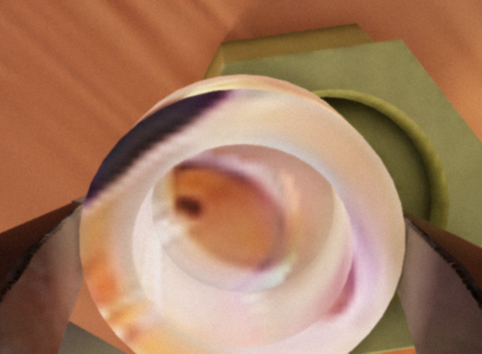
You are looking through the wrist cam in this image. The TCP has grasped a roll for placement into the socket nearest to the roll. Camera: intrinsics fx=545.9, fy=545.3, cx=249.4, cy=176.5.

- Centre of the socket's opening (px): x=334, y=203
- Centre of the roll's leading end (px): x=242, y=209
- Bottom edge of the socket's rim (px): x=334, y=318
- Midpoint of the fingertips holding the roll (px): x=243, y=207
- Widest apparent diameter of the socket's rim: 229 px
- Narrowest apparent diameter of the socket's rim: 227 px
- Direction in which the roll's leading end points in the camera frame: [-0.01, -0.28, 0.96]
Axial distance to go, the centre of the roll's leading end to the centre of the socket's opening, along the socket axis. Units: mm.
Can't tell exactly when looking along the axis: roughly 15 to 28 mm. A side view would settle it.
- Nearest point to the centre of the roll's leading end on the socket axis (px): x=352, y=208
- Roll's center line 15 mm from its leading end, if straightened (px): x=242, y=215
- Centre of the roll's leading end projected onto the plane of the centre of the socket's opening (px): x=242, y=204
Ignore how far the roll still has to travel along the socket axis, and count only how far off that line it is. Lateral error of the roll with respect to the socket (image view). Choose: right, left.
Left
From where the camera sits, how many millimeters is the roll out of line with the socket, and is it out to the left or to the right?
20 mm, to the left
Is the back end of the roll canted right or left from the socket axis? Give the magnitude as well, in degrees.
0°
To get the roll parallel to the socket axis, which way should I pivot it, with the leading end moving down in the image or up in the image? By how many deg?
Down, 17°
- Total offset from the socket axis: 20 mm
